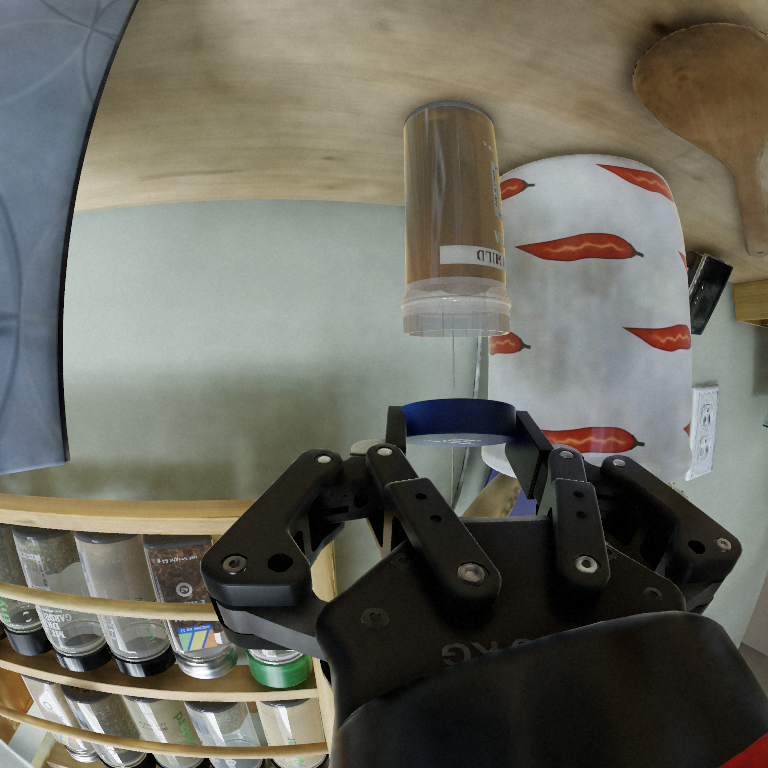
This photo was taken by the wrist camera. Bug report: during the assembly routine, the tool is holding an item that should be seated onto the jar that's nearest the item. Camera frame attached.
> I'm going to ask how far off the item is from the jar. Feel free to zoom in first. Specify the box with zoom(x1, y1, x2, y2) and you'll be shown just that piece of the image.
zoom(340, 310, 550, 520)
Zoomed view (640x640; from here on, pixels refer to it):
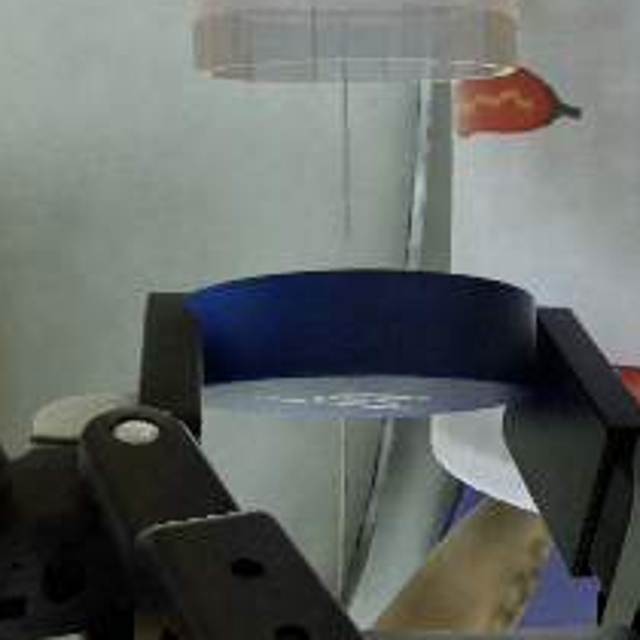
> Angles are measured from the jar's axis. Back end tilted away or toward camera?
toward
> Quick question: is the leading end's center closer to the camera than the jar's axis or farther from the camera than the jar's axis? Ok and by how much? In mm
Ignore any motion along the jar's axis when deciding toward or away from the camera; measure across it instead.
Hard to tell from this view: somewhere between 16 mm closer and 7 mm farther. I'd look again from closer, or from another side.
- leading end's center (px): (357,308)
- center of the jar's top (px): (354,73)
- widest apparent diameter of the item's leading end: 359 px
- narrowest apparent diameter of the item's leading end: 70 px
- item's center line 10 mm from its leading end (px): (357,379)
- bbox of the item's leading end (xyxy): [177, 268, 535, 338]
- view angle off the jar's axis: 86 degrees
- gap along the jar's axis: 33 mm
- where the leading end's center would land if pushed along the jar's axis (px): (355,74)
